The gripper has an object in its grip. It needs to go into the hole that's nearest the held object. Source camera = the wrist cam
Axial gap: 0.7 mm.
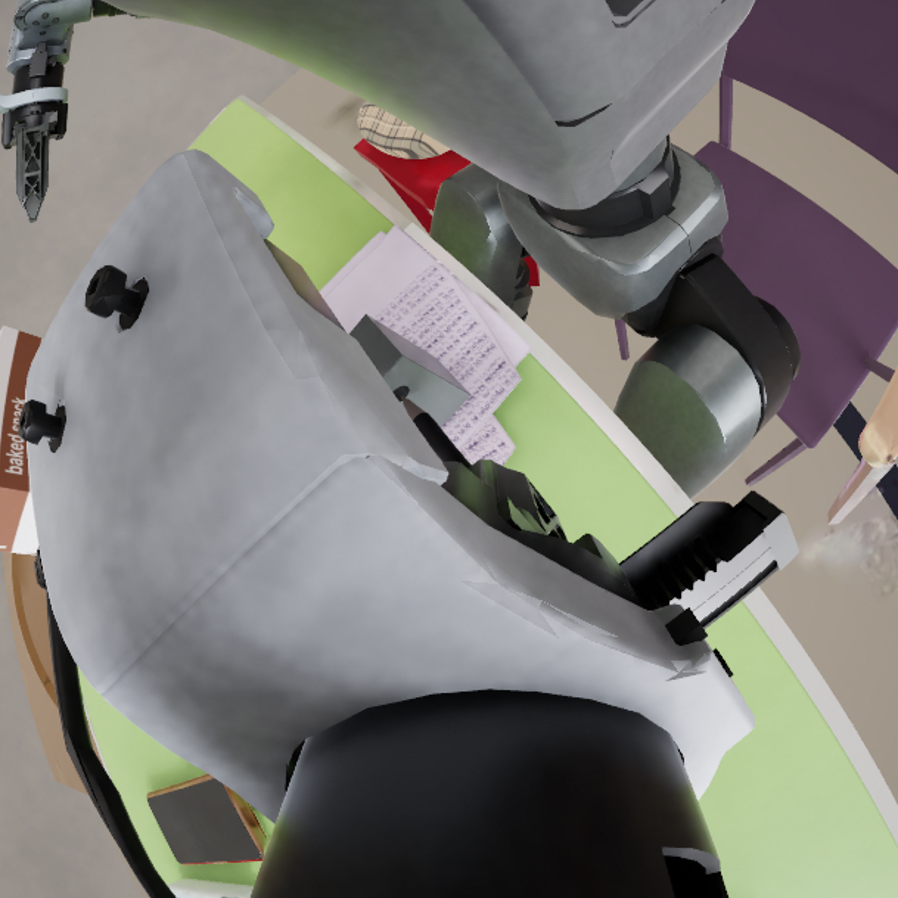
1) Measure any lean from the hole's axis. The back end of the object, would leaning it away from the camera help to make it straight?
Yes
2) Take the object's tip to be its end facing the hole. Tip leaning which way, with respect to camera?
Away from the camera.
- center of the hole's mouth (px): (399, 394)
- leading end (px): (401, 395)
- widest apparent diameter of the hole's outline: 23 px
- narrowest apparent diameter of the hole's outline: 13 px
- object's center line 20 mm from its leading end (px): (426, 426)
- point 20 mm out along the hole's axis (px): (426, 427)
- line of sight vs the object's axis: 49 degrees
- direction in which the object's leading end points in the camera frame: [-0.54, -0.65, 0.54]
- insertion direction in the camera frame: [-0.57, -0.68, 0.45]
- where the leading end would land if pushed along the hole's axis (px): (400, 394)
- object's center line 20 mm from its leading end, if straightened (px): (428, 428)
